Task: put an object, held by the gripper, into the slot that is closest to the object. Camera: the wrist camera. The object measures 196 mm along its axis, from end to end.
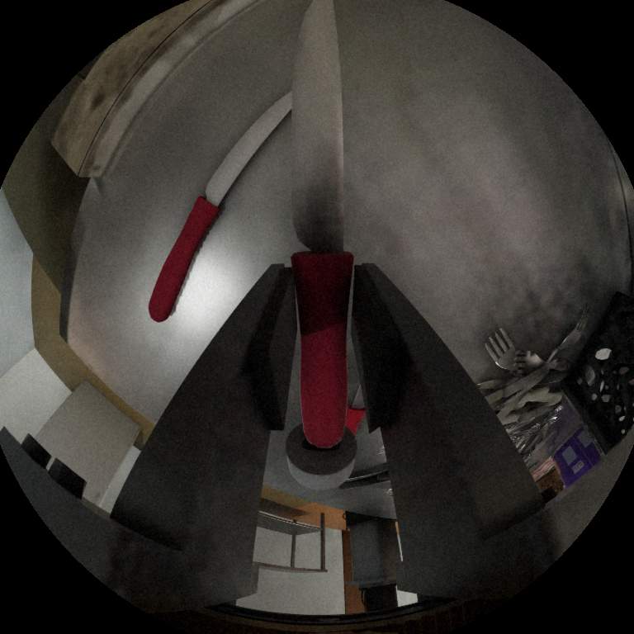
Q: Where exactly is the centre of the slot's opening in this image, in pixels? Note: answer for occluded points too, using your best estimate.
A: x=321, y=444
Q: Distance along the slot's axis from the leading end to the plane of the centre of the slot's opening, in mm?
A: 4.3 mm
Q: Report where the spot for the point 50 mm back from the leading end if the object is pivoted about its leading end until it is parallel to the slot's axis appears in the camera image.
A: x=325, y=375
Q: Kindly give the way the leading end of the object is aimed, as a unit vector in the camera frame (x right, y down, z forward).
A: [0.02, 0.87, 0.50]
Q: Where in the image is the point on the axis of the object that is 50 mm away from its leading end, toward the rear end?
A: x=324, y=381
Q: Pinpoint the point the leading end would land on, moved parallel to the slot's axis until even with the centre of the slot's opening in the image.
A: x=323, y=448
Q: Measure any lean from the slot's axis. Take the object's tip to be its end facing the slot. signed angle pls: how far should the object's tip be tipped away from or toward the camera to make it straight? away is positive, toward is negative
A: -4.3°
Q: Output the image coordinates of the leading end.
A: x=324, y=444
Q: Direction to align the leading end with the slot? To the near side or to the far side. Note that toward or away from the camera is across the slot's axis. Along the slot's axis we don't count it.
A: Far side
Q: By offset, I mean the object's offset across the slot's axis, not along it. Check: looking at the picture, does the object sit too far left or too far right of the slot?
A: Too far right
